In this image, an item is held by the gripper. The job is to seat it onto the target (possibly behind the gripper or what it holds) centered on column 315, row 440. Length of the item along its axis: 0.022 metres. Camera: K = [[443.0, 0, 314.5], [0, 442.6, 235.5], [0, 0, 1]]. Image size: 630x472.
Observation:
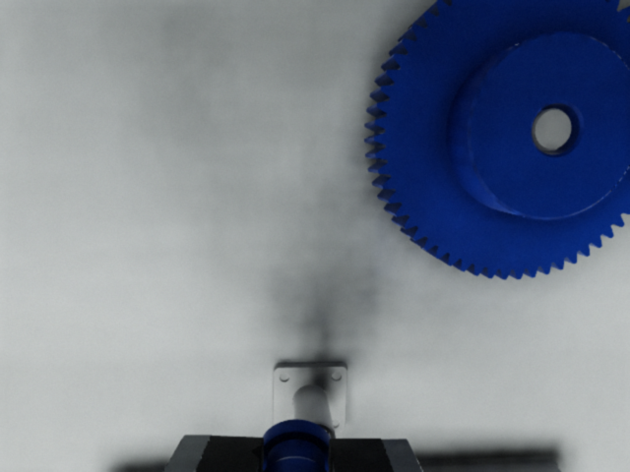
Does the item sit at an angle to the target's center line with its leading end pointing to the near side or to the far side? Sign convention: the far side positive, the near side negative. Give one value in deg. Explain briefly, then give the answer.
If it were straight, the item would be seen about 36° from end-on
It's seen about 46° from end-on
Its back end leans 46 - 36 = 10° to the far side, so its leading end points to the near side
Answer: -10
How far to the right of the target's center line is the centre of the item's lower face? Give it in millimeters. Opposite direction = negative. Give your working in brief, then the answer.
Leading end at (296, 446), target at (315, 440)
Gap along the axis ≈ 1.4 mm
Pushed straight on, it lands at (296, 441)
Its miss has a component of 19.8 px left
Scale that way ≈ 4.9 px/mm
Offset = 19.8 / 4.9 = 4.0 mm
Answer: -4.0
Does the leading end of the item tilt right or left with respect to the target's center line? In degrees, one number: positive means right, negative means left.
+5
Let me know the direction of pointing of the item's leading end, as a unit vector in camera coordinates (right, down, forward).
[-0.01, -0.35, 0.94]
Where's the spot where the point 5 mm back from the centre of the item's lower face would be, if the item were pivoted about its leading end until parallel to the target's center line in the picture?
(297, 463)
